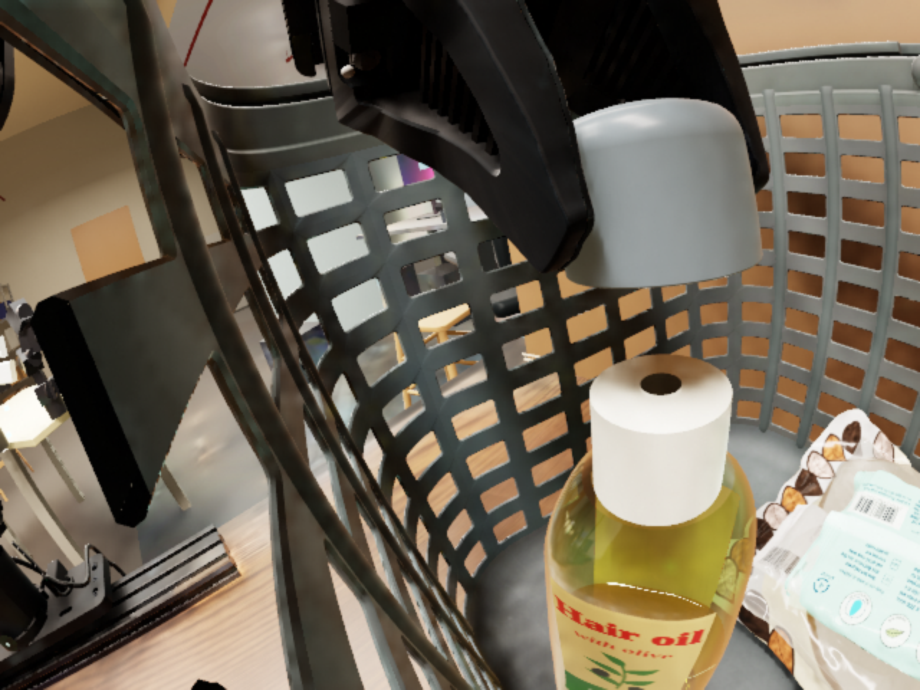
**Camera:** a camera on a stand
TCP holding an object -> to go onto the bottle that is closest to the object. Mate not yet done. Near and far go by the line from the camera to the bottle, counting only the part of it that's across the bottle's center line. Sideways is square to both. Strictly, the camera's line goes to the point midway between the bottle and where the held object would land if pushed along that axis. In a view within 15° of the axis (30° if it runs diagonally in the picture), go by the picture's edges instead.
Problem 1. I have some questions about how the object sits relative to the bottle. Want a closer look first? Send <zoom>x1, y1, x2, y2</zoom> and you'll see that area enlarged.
<zoom>420, 0, 920, 500</zoom>
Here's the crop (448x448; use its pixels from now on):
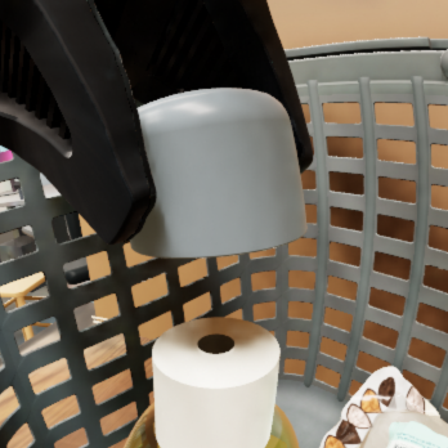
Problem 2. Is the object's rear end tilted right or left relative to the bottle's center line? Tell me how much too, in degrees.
3 degrees left
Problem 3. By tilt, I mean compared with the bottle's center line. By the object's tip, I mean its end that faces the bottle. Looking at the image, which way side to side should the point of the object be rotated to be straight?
Left
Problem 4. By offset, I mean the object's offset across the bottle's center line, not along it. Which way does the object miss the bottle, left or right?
right
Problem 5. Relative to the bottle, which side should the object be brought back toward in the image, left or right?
Left
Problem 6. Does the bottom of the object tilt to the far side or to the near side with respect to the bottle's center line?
Near side
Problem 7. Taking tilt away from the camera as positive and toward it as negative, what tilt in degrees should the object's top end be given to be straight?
-3°
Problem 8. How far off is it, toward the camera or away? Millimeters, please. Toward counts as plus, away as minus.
-1 mm
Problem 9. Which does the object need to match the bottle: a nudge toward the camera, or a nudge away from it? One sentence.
It needs a nudge toward the camera.
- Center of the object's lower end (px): (218, 233)
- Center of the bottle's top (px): (216, 343)
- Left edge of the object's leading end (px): (132, 243)
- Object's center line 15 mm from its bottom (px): (205, 153)
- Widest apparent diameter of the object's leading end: 176 px
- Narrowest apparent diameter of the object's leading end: 39 px
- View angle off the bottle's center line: 59 degrees
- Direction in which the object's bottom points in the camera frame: [0.24, 0.92, 0.31]
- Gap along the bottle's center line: 23 mm
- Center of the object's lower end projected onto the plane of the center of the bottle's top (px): (222, 340)
